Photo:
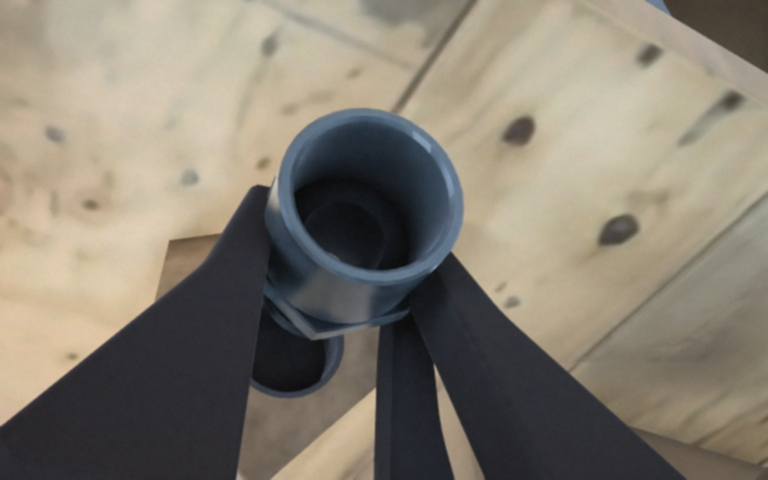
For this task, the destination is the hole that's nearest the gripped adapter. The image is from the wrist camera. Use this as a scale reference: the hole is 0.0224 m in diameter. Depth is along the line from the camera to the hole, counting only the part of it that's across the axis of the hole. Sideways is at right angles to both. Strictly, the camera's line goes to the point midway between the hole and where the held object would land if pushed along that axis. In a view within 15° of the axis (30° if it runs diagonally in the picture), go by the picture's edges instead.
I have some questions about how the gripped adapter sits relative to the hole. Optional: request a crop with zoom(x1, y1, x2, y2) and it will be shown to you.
zoom(100, 60, 460, 420)
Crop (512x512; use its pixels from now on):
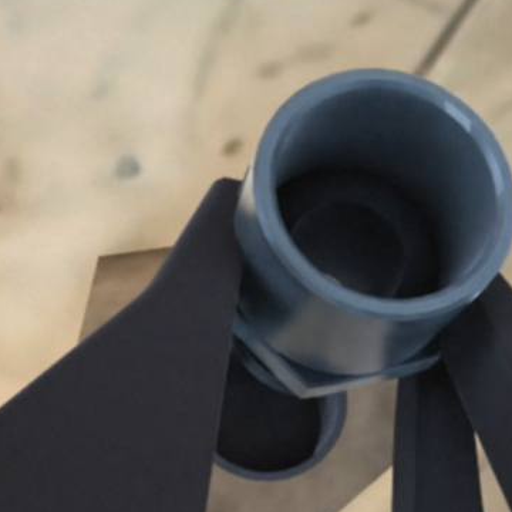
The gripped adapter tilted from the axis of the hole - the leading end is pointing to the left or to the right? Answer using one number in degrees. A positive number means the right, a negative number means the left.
-1
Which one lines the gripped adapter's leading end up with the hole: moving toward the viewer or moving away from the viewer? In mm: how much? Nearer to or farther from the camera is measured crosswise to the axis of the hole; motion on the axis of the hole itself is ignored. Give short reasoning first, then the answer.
Leading end at (306, 318), hole at (266, 398)
Gap along the axis ≈ 33.2 mm
Pushed straight in, it lands at (269, 386)
Its miss has a component of 11.6 px away from the viewer
Scale that way ≈ 6.38 px/mm
Offset = 11.6 / 6.38 = 1.8 mm
Answer: 1.8 mm toward
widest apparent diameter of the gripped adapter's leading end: 163 px
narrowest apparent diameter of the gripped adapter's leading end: 153 px
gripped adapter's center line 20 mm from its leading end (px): (340, 266)
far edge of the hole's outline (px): (300, 337)
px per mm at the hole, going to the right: 6.6
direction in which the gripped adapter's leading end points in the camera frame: [-0.26, 0.34, 0.90]
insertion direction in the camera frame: [-0.25, 0.36, 0.90]
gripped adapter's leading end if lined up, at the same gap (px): (303, 332)
